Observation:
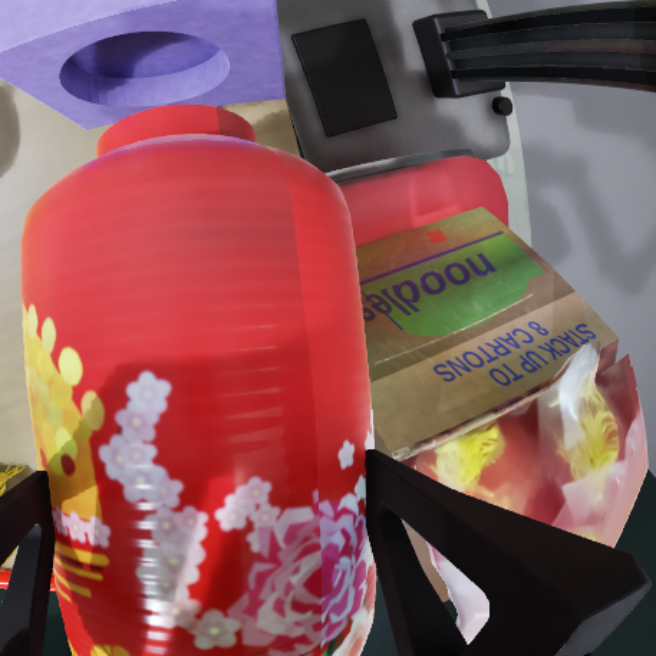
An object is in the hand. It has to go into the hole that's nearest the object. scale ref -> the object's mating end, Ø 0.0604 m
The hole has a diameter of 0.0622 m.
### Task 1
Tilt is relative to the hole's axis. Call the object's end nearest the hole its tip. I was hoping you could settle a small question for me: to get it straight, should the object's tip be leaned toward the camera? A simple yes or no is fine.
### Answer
Yes

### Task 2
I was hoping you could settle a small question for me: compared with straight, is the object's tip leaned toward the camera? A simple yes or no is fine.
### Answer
No

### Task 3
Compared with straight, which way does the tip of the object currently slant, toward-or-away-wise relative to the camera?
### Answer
Away from the camera

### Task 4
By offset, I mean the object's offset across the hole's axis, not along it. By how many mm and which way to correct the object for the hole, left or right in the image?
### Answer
9.5 mm left
